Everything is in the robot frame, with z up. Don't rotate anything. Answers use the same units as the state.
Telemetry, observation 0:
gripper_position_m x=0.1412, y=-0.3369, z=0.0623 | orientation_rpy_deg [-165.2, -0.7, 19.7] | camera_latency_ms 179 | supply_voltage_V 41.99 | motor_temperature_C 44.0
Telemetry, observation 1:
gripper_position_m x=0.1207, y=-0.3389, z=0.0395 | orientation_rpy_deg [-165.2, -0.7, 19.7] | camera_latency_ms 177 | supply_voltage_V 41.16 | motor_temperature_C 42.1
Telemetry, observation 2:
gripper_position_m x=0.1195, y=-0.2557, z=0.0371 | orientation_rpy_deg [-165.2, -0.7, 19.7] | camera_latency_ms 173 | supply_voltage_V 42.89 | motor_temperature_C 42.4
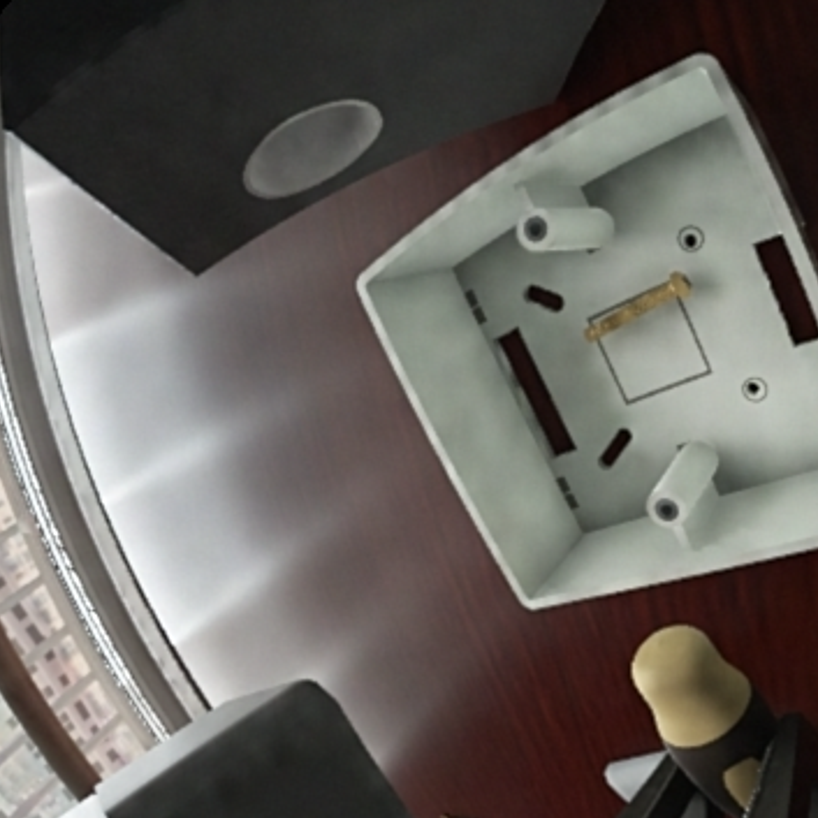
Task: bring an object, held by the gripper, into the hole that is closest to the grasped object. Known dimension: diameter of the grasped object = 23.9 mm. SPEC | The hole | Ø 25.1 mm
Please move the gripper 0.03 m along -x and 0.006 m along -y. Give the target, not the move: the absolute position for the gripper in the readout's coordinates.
x=0.0895, y=-0.2617, z=0.0371
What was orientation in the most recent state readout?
[-165.2, -0.7, 19.7]
